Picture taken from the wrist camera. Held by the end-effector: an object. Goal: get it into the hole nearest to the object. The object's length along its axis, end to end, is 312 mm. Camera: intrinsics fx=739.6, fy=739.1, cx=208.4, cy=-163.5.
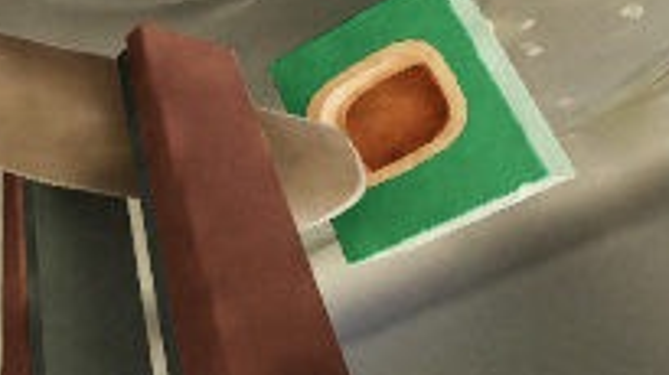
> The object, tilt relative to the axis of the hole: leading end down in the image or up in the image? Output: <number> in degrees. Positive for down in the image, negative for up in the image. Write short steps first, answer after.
Leading end at (332, 186)
50 mm back along its center line: (146, 138)
If it were straight, that would be at (205, 192)
The difference has a component of 48.9 px up in the image
At about 6.79 px/mm, that's 48.9 / 6.79 = 7.2 mm
Its back end leans asin(7.2 / 50) = 8° that way, so its leading end points down in the image
So: 8

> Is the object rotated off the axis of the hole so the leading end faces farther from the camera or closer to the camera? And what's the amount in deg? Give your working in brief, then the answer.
Leading end at (332, 186)
50 mm back along its center line: (146, 138)
If it were straight, that would be at (205, 192)
The difference has a component of 70.6 px farther from the camera
At about 5.17 px/mm, that's 70.6 / 5.17 = 13.7 mm
Its back end leans asin(13.7 / 50) = 16° that way, so its leading end points closer to the camera
So: Closer, 16°

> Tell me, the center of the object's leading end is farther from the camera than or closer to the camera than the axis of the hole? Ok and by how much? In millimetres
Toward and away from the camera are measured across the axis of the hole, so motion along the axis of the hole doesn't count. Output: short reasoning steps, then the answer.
Leading end at (332, 186), hole at (382, 113)
Gap along the axis ≈ 7.9 mm
Pushed straight in, it lands at (347, 185)
Its miss has a component of 37.4 px farther from the camera
Scale that way ≈ 4.46 px/mm
Offset = 37.4 / 4.46 = 8.4 mm
So: Farther, 8.4 mm

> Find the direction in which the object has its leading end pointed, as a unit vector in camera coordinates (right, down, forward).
[0.72, 0.42, 0.55]
